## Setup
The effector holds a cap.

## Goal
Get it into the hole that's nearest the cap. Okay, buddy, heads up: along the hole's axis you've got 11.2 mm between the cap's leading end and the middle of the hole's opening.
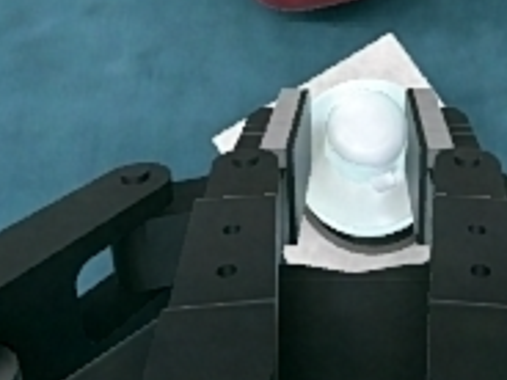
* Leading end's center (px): (368, 163)
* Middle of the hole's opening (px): (372, 173)
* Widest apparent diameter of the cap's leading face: 144 px
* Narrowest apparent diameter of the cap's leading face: 140 px
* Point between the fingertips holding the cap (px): (357, 135)
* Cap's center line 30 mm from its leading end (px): (366, 131)
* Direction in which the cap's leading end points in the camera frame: [0.03, 0.38, 0.92]
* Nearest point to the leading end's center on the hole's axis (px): (376, 165)
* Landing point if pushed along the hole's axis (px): (365, 171)
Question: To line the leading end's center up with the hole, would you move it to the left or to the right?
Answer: Right
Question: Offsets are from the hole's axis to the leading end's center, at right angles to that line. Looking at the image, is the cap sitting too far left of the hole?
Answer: Yes
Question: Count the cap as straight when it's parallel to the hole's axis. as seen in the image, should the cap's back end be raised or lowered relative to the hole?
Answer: it should be lowered.
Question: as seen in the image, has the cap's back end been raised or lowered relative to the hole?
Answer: it's been raised.
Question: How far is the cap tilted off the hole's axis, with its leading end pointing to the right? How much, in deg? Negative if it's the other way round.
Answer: +6
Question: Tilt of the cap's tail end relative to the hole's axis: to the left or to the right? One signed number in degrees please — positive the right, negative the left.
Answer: -6
